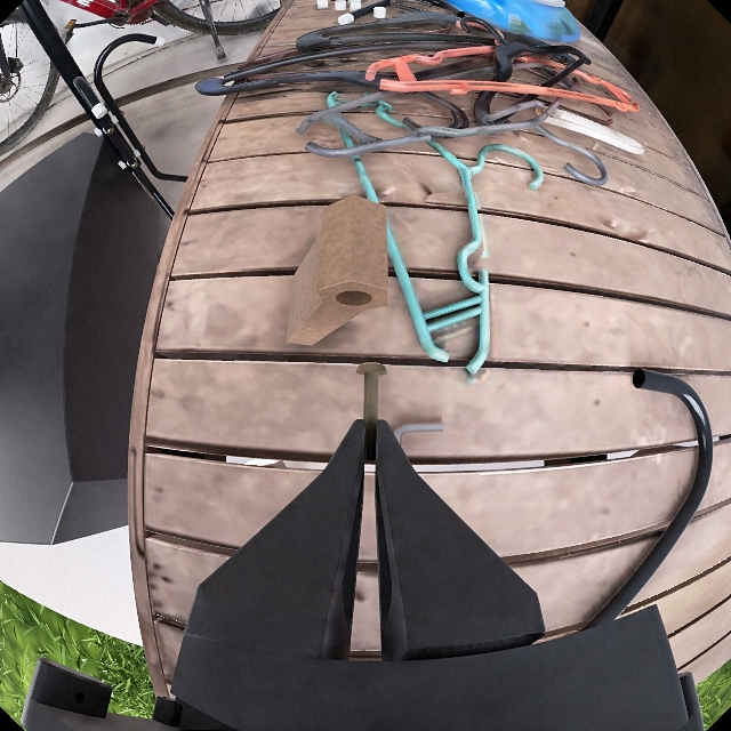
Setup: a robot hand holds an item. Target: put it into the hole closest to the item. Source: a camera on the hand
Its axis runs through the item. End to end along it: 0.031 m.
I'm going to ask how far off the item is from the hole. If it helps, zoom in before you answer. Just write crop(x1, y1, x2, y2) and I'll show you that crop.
crop(230, 250, 500, 520)
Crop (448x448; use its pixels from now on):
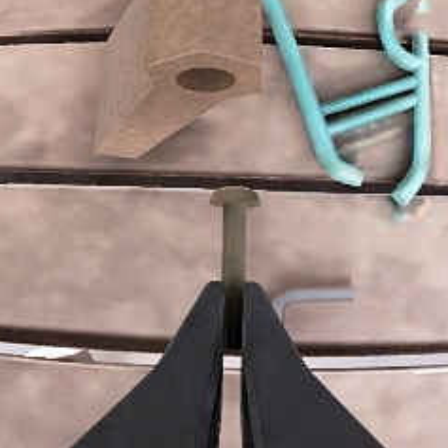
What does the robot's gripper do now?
Shift the item 6.2 mm to the left and 3.1 mm toward the viewer. Then guide it straight in.
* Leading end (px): (235, 188)
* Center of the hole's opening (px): (205, 80)
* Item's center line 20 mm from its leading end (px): (233, 291)
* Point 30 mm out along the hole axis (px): (202, 227)
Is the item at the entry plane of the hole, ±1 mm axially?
No
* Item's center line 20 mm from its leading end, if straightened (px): (234, 291)
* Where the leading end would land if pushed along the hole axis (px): (235, 87)
